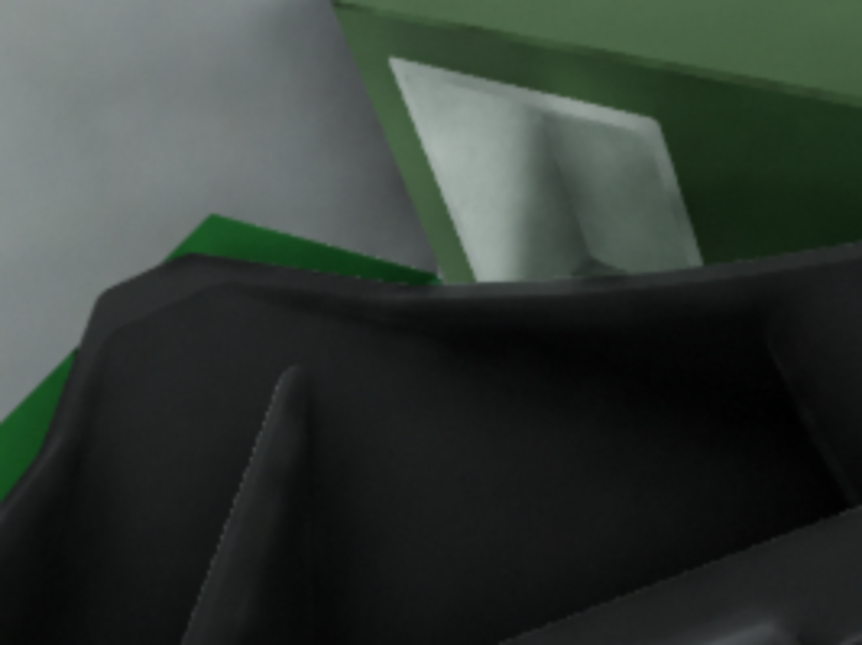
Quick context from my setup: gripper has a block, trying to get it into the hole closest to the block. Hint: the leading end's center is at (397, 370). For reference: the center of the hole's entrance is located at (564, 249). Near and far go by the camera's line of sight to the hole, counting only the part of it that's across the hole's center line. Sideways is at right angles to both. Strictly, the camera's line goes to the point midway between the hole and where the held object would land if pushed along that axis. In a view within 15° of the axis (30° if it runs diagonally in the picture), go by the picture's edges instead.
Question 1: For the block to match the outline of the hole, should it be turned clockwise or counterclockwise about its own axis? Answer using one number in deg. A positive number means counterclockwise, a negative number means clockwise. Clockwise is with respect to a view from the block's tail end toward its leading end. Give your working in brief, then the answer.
Across its leading end, its midline runs from (311, 236) to (474, 489)
Matched to the hole, that would run from (315, 237) to (469, 487)
So it's rolled about 2° counterclockwise
Answer: -2
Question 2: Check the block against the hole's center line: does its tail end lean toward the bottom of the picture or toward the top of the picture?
Down
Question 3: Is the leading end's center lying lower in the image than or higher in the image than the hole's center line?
Higher
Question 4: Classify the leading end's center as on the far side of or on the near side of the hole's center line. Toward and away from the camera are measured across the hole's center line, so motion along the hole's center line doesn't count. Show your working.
Leading end at (397, 370), hole at (564, 249)
Gap along the axis ≈ 23.3 mm
Pushed straight in, it lands at (545, 247)
Its miss has a component of 13.1 px to the far side
Scale that way ≈ 4.13 px/mm
Offset = 13.1 / 4.13 = 3.2 mm
Answer: Far side
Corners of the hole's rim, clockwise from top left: (402, 72), (647, 133), (748, 448), (505, 331)
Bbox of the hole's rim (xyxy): [402, 72, 748, 448]
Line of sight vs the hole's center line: 62 deg
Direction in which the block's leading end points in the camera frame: [0.65, -0.61, 0.45]
